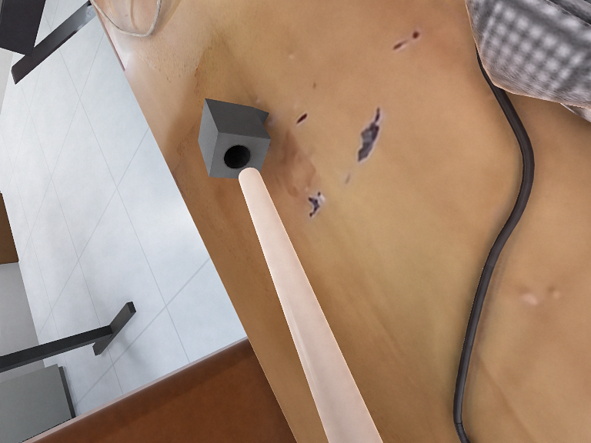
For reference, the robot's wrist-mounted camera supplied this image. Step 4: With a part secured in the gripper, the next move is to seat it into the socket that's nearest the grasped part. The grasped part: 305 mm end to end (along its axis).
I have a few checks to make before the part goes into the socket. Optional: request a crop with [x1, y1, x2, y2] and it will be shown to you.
[210, 130, 320, 240]
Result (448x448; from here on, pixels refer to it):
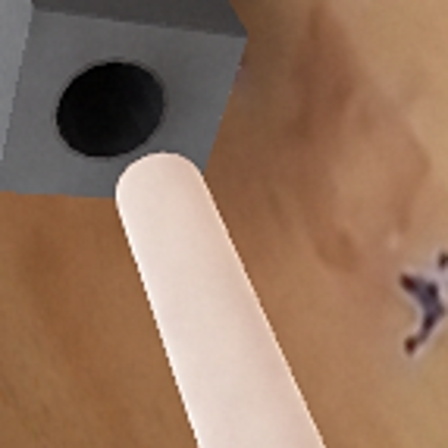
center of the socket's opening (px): (110, 111)
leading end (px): (159, 192)
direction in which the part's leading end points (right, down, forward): [-0.32, -0.58, 0.75]
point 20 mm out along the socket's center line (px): (151, 206)
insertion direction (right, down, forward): [-0.36, -0.69, 0.63]
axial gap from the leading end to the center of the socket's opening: 16 mm
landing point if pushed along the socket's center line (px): (127, 120)
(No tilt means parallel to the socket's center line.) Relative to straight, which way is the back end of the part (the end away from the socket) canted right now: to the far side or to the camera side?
Camera side
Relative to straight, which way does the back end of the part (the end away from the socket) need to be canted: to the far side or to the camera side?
Far side
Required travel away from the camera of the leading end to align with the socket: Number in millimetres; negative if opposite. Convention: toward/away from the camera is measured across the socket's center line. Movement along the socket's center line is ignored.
-2
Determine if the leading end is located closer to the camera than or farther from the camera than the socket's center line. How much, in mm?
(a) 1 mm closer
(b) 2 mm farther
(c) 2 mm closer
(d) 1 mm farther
b
